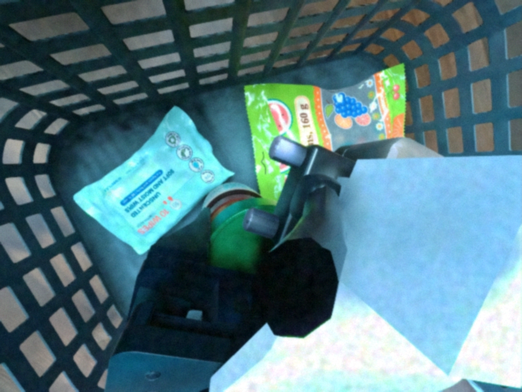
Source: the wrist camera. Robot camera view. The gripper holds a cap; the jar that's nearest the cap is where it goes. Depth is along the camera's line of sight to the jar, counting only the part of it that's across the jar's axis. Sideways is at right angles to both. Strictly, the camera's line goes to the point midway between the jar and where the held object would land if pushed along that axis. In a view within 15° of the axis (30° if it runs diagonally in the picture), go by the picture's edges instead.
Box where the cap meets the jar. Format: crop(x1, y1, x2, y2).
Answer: crop(120, 140, 320, 340)
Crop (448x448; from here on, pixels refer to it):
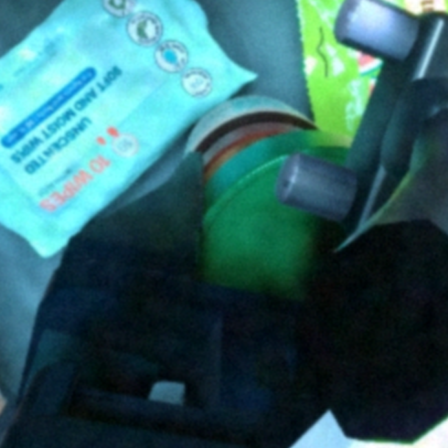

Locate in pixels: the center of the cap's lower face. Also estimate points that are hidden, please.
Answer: [306, 248]

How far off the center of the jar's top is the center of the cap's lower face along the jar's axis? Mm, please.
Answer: 35 mm

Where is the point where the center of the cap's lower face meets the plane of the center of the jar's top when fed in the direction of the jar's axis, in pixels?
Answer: [285, 207]

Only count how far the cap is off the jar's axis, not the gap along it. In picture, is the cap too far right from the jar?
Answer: Yes

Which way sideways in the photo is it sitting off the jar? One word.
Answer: right

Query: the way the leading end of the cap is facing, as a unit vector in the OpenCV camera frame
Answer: [-0.23, -0.16, 0.96]

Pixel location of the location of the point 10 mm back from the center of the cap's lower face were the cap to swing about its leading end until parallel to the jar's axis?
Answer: [313, 263]

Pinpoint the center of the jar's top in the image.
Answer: [274, 214]
